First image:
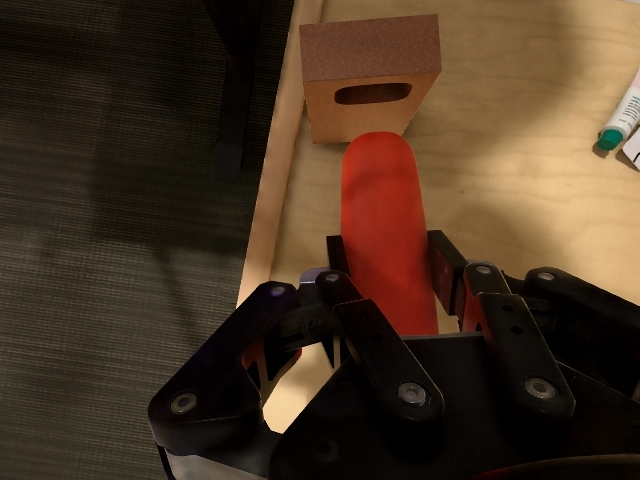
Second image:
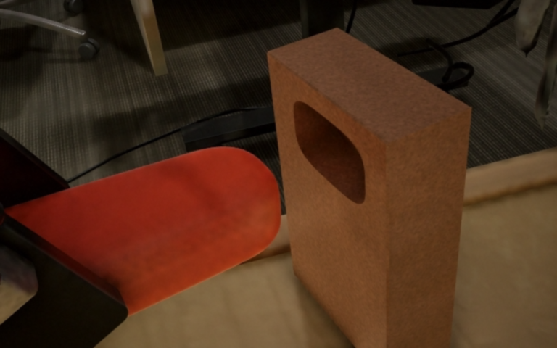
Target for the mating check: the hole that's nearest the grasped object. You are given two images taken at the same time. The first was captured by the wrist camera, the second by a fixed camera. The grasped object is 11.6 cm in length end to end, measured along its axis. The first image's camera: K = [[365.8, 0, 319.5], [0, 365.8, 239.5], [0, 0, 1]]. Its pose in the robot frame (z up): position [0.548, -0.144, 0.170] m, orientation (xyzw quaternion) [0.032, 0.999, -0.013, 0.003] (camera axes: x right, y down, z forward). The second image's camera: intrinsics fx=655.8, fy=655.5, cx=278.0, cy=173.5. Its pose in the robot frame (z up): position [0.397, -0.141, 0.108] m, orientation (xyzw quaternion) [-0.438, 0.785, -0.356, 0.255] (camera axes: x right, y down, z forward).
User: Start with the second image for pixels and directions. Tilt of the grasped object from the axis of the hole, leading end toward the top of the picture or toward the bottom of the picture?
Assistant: down
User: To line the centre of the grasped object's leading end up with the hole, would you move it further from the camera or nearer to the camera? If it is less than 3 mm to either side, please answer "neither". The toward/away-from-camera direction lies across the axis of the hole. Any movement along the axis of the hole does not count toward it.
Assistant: neither
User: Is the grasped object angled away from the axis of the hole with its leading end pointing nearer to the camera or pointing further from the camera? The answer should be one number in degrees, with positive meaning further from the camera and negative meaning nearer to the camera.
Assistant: 2
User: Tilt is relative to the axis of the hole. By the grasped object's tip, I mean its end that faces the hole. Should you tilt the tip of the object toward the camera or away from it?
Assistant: toward
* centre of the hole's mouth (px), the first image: (372, 94)
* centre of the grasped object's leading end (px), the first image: (375, 135)
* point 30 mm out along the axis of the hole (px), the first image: (376, 158)
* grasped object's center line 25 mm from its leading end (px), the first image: (379, 187)
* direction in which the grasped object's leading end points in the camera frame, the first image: [-0.06, -1.00, 0.08]
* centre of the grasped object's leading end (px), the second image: (270, 184)
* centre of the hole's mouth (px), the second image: (327, 151)
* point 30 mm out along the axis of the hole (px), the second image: (228, 192)
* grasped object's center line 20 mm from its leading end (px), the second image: (200, 210)
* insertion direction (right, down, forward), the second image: [0.87, -0.36, 0.34]
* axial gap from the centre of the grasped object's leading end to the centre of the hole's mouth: 18 mm
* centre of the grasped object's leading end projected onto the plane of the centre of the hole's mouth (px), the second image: (328, 159)
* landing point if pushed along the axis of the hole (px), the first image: (372, 96)
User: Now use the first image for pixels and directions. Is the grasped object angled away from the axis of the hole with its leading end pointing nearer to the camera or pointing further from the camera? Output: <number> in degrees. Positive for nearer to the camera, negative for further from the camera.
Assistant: -3
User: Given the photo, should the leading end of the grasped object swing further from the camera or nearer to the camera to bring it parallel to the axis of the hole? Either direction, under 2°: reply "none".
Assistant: nearer
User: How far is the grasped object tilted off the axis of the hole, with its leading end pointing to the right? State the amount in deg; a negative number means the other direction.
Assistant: 0
